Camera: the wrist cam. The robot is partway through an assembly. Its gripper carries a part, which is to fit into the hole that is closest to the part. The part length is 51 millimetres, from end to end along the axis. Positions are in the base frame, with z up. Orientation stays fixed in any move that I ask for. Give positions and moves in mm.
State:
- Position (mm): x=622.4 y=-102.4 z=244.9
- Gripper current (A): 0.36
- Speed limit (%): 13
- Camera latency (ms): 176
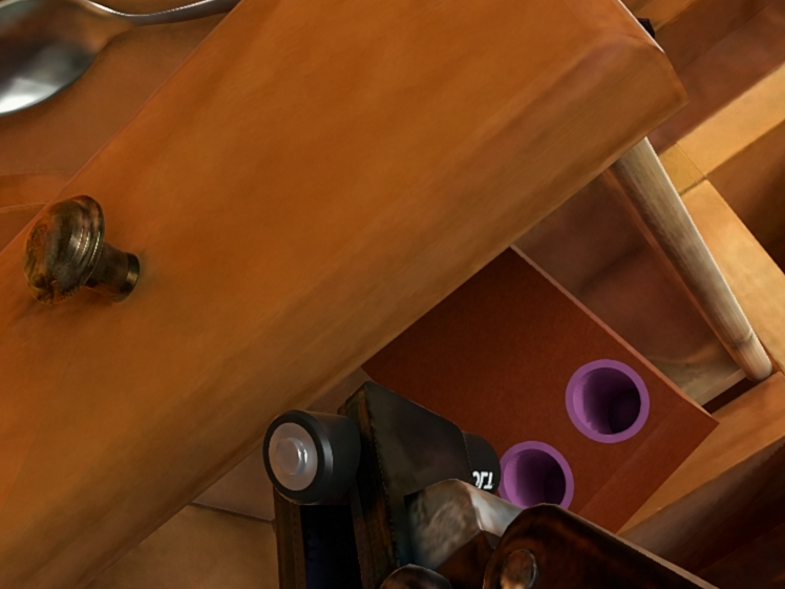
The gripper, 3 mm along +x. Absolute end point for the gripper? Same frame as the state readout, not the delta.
x=625.4 y=-102.4 z=244.9
